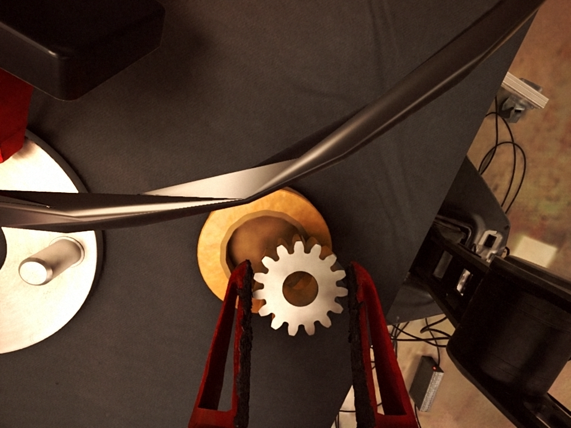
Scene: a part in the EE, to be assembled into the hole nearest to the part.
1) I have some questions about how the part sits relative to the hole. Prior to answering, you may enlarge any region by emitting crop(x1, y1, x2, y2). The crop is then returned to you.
crop(170, 170, 400, 400)
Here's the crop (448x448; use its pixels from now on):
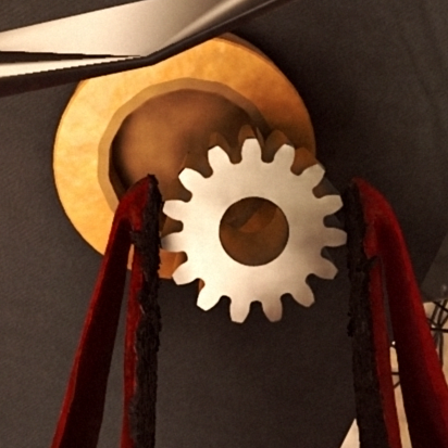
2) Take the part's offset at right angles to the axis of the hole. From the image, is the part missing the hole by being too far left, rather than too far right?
No
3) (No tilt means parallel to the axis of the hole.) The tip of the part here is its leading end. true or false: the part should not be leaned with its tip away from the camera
true
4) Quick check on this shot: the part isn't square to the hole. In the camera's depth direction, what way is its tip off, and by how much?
Away from the camera, 14°
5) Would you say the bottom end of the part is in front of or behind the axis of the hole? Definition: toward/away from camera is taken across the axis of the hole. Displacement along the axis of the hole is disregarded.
Behind
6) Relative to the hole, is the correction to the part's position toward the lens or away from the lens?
Toward the lens
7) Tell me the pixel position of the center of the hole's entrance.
(188, 164)
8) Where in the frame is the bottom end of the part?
(248, 204)
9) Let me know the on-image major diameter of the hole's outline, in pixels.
159 px
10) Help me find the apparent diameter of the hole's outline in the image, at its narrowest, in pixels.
145 px
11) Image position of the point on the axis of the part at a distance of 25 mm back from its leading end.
(253, 231)
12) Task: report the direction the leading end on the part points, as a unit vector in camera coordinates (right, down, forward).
[-0.01, -0.04, 1.00]
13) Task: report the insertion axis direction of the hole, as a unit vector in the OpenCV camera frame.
[-0.11, -0.26, 0.96]
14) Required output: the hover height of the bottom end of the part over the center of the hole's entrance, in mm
10.1 mm
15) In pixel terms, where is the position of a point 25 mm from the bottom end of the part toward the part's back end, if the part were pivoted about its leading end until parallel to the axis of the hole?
(265, 254)
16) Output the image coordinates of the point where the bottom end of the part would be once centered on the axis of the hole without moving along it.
(190, 179)
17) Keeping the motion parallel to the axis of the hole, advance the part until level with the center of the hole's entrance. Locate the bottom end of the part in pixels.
(243, 187)
